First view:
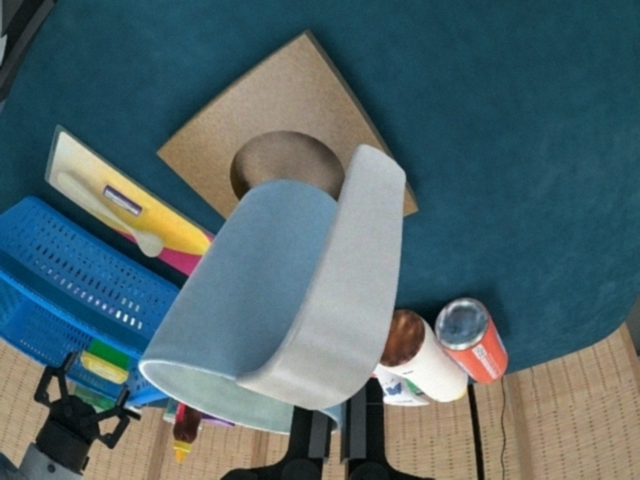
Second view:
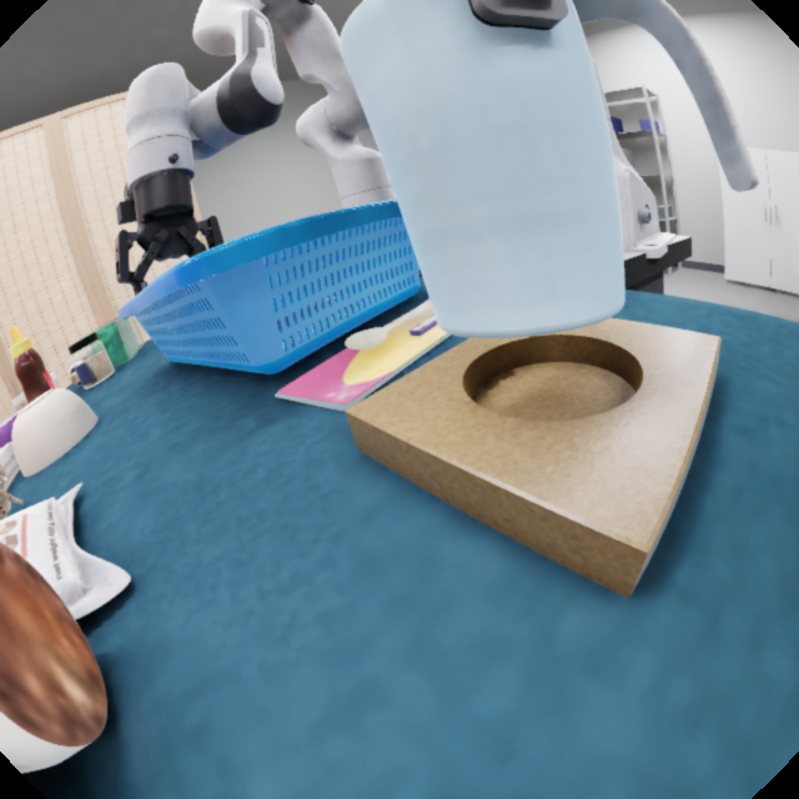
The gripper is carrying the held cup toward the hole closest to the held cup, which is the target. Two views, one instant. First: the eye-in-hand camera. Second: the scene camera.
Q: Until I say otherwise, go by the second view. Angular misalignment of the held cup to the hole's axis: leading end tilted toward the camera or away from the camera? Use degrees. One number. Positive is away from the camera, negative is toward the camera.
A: -6
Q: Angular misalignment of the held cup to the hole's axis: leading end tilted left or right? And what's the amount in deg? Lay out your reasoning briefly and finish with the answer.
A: Leading end at (531, 312)
50 mm back along its center line: (501, 163)
If it were straight, that would be at (505, 160)
The difference has a component of 4.9 px left
At about 3.18 px/mm, that's 4.9 / 3.18 = 1.5 mm
Its rear end leans asin(1.5 / 50) = 2° that way, so its leading end points right
So: Right, 2°
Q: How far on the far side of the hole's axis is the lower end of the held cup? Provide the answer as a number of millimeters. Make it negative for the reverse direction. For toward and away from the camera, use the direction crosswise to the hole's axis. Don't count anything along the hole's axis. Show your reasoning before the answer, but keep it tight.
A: The second view: leading end at (531, 312), hole at (552, 368)
The first view: leading end at (292, 224), hole at (286, 183)
Let g be the gap along the axis, d the offset away from the second view's camera, and s the offset to the right in the second view
s ≈ -5.9 mm
In the second view it looks 18.9 mm out along the axis: 0.9 g + 0.44 d + 0.01 s = 18.9
In the first view it looks 8.5 mm across the axis (right is positive): -0.98 d + 0.18 s = 8.5
Solving: g = 25.8 mm, d = -9.8 mm
So: -9.8
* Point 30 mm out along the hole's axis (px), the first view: (279, 216)
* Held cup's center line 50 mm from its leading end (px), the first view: (269, 297)
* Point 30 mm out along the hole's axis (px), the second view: (545, 292)
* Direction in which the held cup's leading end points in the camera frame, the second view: [0.23, 0.90, 0.37]
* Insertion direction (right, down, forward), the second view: [0.24, 0.86, 0.46]
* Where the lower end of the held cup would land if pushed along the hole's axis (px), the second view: (537, 381)
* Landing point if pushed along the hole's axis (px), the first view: (297, 195)
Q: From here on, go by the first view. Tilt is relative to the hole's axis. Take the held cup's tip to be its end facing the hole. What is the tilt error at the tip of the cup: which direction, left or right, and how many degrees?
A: Right, 6°
